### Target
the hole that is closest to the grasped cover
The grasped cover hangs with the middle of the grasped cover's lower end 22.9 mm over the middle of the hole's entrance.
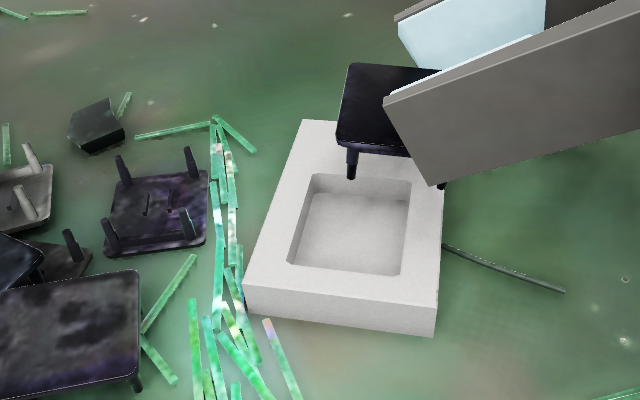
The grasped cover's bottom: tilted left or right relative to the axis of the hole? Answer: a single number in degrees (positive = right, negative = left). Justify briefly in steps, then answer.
Bottom at (398, 146)
10 mm back along its center line: (401, 122)
If it were straight, that would be at (399, 121)
The difference has a component of 2.4 px right
At about 3.1 px/mm, that's 2.4 / 3.1 = 0.8 mm
Its top leans asin(0.8 / 10) = 5° that way, so its bottom points left
Answer: -5

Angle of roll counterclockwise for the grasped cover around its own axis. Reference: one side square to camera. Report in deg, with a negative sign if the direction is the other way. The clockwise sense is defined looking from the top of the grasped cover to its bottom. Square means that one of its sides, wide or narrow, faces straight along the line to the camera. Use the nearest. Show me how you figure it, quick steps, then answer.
Across its bottom, its midline runs from (352, 141) to (445, 150)
Square to the camera, that would run from (352, 140) to (445, 152)
So it's rolled about 3° counterclockwise
Answer: 3

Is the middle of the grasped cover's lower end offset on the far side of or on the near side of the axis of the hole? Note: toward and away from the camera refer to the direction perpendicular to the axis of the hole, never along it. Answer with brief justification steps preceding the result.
Bottom at (398, 146), hole at (352, 219)
Gap along the axis ≈ 22.9 mm
Pushed straight in, it lands at (396, 195)
Its miss has a component of 24.9 px to the far side
Scale that way ≈ 1.95 px/mm
Offset = 24.9 / 1.95 = 12.8 mm
Answer: Far side

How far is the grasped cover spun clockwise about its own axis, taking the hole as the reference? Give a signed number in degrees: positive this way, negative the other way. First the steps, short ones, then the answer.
Across its bottom, its midline runs from (352, 141) to (445, 150)
Matched to the hole, that would run from (352, 139) to (445, 152)
So it's rolled about 3° counterclockwise
Answer: -3

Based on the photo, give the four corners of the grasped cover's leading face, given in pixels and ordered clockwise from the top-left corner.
(357, 107), (444, 116), (446, 191), (345, 180)

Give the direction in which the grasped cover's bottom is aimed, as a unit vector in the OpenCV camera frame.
[-0.01, 0.71, 0.71]

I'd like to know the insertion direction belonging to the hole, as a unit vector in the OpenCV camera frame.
[0.06, 0.72, 0.69]

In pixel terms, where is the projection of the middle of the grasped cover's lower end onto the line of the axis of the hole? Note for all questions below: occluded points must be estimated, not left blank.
(350, 170)
